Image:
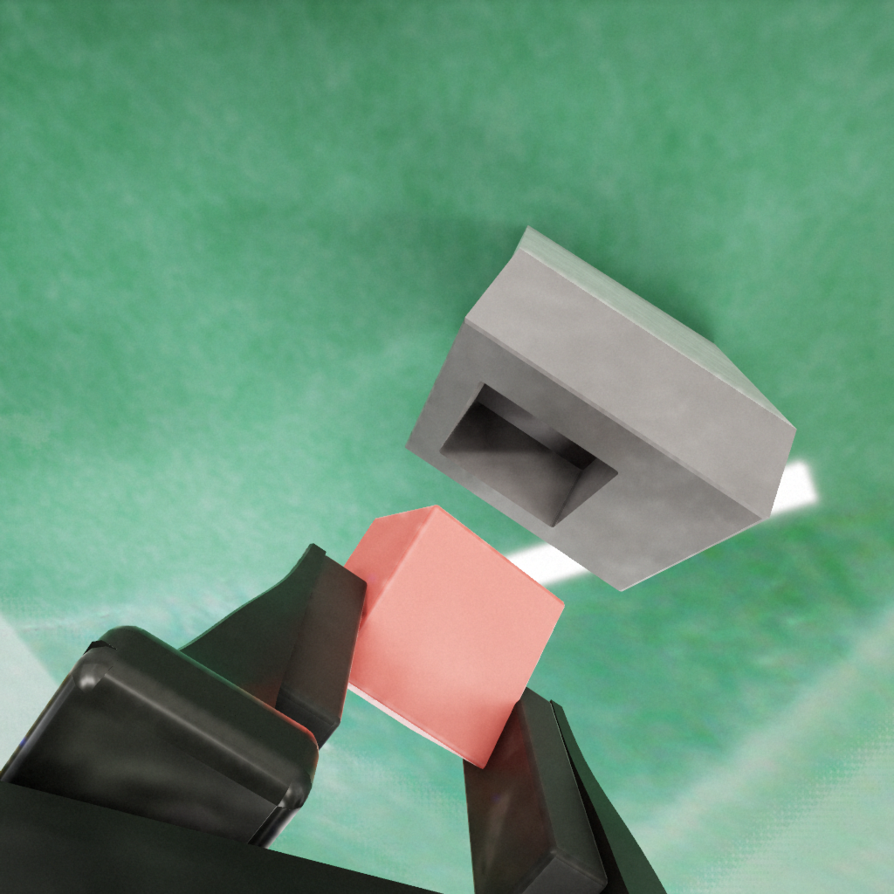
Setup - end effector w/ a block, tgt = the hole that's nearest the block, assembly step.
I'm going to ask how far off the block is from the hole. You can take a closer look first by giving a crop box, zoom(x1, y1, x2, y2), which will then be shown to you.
zoom(220, 190, 750, 720)
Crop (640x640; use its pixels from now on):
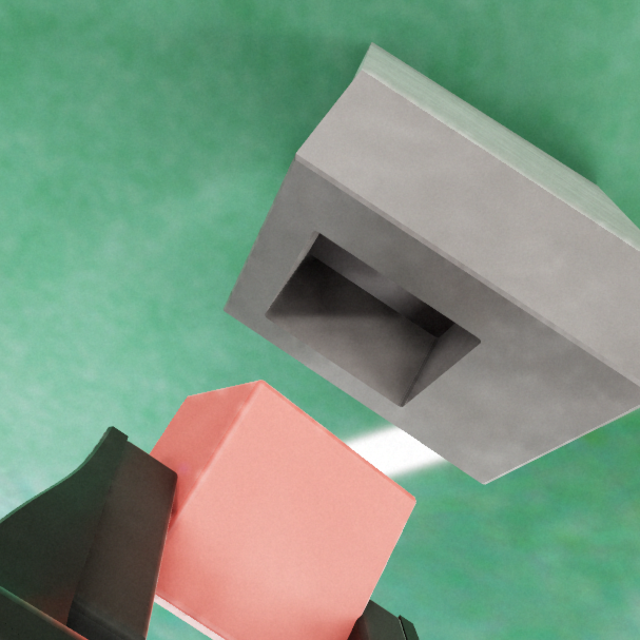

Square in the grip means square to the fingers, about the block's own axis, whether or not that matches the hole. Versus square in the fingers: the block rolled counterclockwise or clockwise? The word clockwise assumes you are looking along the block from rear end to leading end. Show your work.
Across its leading end, its midline runs from x=220, y=386 to x=364, y=495
Square in the fingers, that would run from x=216, y=387 to x=369, y=495
So it's rolled about 7° clockwise
Answer: clockwise

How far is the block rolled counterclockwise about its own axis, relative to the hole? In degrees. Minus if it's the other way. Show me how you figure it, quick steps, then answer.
Across its leading end, its midline runs from x=220, y=386 to x=364, y=495
Matched to the hole, that would run from x=213, y=391 to x=376, y=494
So it's rolled about 17° clockwise
Answer: -17

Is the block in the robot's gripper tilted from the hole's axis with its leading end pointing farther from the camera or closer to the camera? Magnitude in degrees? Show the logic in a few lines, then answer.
If it were straight, the block would be seen about 67° from end-on
It's seen about 74° from end-on
Its rear end leans 74 - 67 = 7° farther from the camera, so its leading end points closer to the camera
Answer: 7° closer

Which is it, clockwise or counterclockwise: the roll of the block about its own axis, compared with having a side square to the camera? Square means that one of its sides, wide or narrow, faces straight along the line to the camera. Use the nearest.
clockwise

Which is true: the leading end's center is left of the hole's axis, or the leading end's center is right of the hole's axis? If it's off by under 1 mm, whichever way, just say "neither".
neither

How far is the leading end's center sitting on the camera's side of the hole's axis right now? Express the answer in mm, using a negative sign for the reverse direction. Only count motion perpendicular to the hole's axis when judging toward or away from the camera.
-0.3
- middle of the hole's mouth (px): x=361, y=327
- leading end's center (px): x=294, y=442
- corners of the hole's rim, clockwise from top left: x=313, y=229, x=482, y=341, x=401, y=408, x=263, y=316
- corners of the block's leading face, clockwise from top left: x=187, y=394, x=262, y=377, x=420, y=499, x=319, y=492
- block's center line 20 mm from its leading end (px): x=238, y=539
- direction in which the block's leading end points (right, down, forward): [0.49, -0.78, 0.39]
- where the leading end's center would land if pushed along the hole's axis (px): x=362, y=328
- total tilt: 8°
